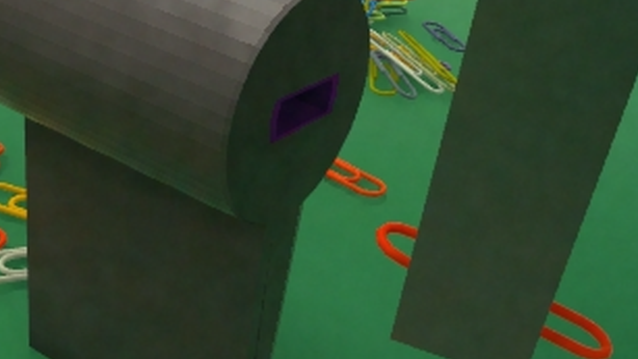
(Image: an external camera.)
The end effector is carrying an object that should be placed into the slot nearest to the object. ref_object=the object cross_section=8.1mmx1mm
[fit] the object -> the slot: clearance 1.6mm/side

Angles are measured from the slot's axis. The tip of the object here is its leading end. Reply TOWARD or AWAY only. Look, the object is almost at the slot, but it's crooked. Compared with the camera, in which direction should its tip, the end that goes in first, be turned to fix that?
AWAY
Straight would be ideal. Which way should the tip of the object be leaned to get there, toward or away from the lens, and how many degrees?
Away from the lens, 19°
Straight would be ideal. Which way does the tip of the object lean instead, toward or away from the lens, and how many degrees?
Toward the lens, 19°
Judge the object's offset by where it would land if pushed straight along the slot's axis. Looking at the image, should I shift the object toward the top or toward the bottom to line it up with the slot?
Shift it toward the top of the image.
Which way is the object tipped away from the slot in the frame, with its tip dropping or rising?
rising
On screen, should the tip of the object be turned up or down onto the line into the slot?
down
